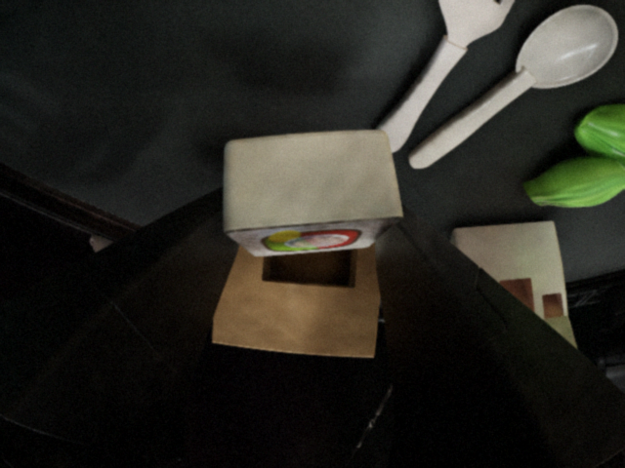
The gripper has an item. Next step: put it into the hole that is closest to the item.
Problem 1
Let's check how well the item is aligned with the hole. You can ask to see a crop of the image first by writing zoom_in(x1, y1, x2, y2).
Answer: zoom_in(220, 160, 390, 330)
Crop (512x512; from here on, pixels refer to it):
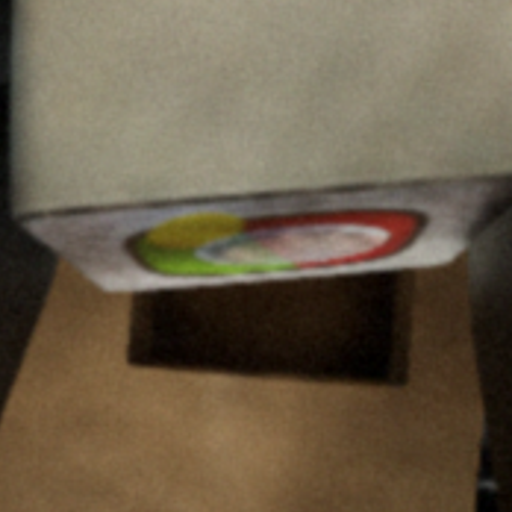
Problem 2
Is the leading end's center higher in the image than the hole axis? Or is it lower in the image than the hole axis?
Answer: higher
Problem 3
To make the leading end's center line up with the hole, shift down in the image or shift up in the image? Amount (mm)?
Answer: 11 mm down
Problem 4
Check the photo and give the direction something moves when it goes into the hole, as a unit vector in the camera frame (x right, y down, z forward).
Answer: [0.00, 0.13, 0.99]
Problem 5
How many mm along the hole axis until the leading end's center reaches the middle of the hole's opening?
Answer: Unclear from nearly end-on: roughly 21 to 35 mm. A look from the side would settle it.
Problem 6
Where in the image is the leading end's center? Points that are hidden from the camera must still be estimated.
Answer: (268, 181)
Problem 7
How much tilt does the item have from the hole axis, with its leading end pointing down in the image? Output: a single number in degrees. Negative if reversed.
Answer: 5
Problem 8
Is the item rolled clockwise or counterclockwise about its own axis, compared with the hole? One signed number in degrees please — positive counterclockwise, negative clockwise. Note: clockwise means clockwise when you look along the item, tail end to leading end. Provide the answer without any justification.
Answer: 9
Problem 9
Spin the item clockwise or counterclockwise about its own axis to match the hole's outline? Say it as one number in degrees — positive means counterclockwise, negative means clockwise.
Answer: -9
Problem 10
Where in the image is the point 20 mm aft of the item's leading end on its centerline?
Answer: (267, 121)
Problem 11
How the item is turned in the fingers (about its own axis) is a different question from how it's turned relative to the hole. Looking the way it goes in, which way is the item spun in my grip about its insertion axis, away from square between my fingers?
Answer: Counterclockwise
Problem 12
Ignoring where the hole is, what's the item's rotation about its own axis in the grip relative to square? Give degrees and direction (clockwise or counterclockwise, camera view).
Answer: 10° counterclockwise
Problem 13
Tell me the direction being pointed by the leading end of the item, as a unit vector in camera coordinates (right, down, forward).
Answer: [-0.01, 0.21, 0.98]
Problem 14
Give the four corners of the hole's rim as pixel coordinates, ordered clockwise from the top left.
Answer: (141, 198), (418, 220), (407, 388), (126, 365)
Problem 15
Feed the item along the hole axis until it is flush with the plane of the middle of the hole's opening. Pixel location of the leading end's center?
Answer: (271, 216)
